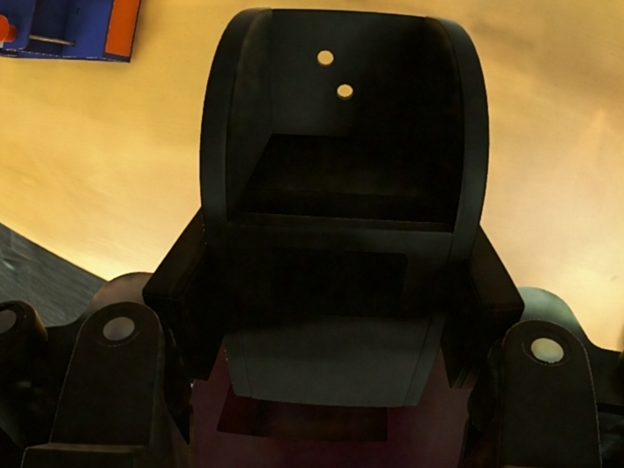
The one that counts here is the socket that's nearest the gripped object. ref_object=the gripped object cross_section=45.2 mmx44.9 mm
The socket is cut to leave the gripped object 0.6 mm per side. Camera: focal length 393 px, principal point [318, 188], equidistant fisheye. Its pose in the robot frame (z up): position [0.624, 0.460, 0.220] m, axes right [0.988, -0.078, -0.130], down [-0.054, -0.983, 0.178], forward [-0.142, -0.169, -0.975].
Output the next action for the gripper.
Swing the gripped object's back end 8 degrees left, pivoting on its leading end. Twist it 2 degrees clockwise, as seen from its back end. Move the gripped object 8 mm left and 2 mm closer to the camera. Then push it straight in.

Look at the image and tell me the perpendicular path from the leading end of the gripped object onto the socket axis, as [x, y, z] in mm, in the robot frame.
[-7.0, -1.0, 3.2]

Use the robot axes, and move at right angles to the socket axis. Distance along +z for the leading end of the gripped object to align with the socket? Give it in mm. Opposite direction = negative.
3

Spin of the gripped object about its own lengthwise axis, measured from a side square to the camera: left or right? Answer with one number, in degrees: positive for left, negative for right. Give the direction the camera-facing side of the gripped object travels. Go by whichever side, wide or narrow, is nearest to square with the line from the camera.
-1

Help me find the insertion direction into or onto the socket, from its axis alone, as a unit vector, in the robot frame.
[0.00, -0.96, -0.29]

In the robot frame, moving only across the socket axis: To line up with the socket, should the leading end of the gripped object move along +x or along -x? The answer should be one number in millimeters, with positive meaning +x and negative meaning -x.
-7

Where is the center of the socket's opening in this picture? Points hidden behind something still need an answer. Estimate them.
[309, 371]

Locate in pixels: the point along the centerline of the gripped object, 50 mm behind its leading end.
[341, 174]

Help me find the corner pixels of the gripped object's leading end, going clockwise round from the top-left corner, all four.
[264, 280], [401, 287], [418, 407], [234, 397]

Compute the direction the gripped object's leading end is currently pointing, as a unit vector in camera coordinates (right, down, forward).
[-0.03, 0.89, 0.46]

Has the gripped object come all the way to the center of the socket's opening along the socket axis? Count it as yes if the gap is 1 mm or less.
No

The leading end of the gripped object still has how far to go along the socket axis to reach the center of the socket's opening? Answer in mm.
12 mm

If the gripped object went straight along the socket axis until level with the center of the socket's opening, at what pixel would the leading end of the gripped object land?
[333, 362]
